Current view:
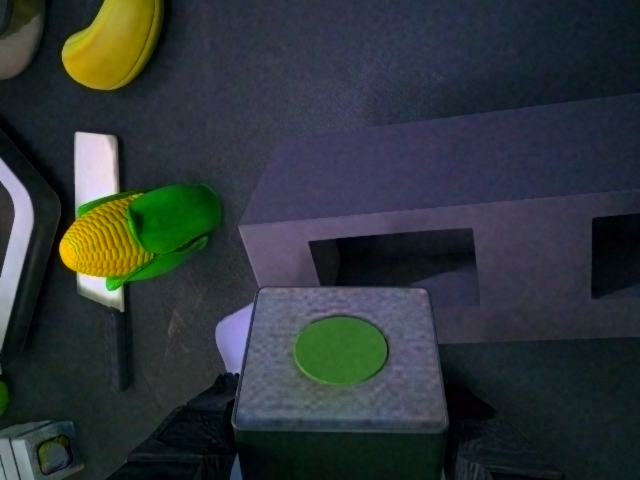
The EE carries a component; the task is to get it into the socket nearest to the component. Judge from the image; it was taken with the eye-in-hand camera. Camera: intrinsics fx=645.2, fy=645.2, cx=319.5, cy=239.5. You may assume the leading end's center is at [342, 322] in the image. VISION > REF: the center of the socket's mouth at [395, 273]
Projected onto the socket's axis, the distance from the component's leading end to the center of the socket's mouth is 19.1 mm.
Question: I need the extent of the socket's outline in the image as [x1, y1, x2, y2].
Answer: [307, 226, 481, 313]
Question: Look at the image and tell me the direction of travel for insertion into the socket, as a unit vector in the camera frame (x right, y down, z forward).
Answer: [0.17, -0.58, 0.80]
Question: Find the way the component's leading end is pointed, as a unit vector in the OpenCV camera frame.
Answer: [0.04, -0.58, 0.81]
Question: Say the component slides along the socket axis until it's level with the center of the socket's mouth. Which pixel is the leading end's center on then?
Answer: [354, 270]
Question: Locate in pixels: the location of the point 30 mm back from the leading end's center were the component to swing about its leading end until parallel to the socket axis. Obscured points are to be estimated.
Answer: [319, 430]
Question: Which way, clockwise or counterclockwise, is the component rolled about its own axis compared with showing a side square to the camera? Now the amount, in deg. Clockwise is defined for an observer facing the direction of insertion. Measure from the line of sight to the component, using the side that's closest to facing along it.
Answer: Counterclockwise, 1°
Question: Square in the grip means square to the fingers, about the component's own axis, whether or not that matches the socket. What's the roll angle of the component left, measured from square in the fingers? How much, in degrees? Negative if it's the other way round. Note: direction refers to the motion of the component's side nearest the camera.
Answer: 5
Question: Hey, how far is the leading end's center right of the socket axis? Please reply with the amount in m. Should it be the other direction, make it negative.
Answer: -0.0101
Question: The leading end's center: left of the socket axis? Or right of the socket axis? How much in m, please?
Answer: Left, 0.0101 m
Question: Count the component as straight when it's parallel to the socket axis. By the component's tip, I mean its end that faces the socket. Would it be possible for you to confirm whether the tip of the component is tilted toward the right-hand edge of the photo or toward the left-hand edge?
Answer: It is tilted toward the left-hand edge.
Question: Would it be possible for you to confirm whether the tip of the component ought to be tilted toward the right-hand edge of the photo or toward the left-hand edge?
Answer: It ought to be tilted toward the right-hand edge.
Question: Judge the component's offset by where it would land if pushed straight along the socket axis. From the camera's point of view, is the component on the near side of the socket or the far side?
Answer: The far side.
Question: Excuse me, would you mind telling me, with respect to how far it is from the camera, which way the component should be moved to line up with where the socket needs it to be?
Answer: Nearer the camera
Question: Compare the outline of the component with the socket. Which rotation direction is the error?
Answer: Clockwise
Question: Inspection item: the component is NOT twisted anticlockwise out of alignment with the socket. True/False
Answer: True
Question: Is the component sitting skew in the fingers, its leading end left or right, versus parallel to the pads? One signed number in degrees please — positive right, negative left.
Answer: 0
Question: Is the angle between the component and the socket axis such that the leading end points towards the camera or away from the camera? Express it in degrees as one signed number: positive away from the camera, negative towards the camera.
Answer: 1
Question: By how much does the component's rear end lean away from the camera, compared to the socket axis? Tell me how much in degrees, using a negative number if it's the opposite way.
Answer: -1
